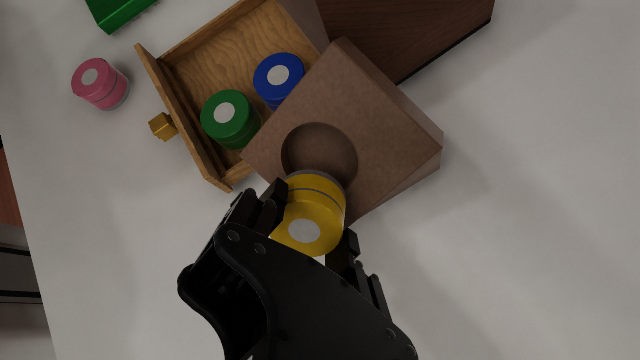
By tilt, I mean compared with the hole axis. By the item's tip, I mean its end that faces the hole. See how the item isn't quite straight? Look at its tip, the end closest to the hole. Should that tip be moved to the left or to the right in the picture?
Right
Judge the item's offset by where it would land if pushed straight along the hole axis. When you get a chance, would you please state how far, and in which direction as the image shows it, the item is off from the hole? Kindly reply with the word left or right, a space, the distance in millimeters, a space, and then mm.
left 1.6 mm
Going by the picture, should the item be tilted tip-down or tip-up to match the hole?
tip-down
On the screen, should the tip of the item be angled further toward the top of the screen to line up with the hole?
No
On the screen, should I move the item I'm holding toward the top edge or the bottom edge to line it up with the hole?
top
